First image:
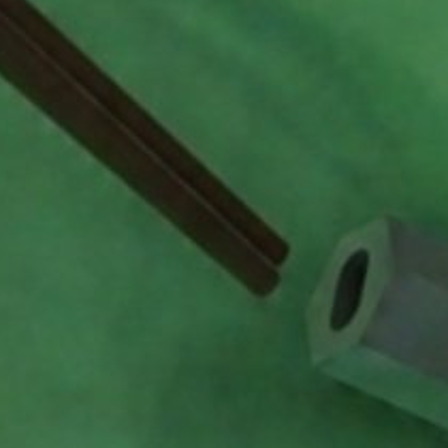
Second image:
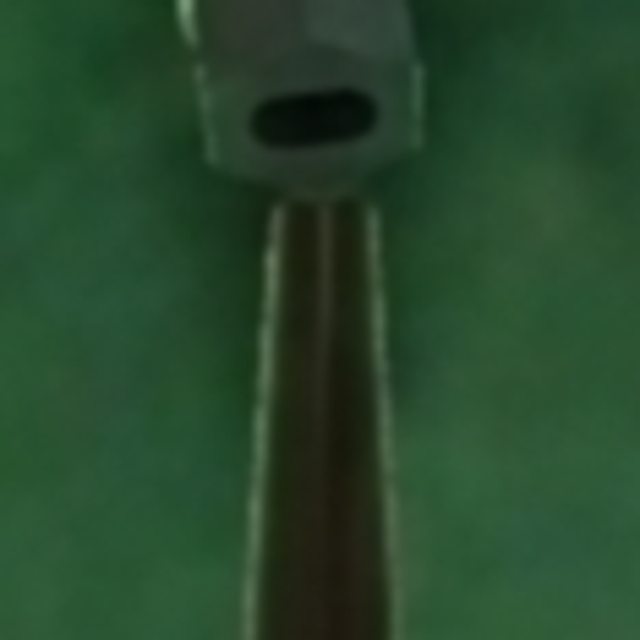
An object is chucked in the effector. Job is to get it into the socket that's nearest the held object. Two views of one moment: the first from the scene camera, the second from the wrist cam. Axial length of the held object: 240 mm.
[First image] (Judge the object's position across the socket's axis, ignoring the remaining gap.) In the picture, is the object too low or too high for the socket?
It's too low in the picture.
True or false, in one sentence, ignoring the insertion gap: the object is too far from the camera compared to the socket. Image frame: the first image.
True, it is too far from the camera.
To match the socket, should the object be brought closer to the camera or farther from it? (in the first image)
Closer
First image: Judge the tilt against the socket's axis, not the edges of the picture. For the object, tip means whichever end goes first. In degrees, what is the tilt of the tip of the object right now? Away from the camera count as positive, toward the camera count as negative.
+14°
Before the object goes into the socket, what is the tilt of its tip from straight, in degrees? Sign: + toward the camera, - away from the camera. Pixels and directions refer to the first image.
-14°
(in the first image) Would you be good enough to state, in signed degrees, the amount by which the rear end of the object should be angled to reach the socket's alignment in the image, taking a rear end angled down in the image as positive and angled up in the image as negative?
+14°
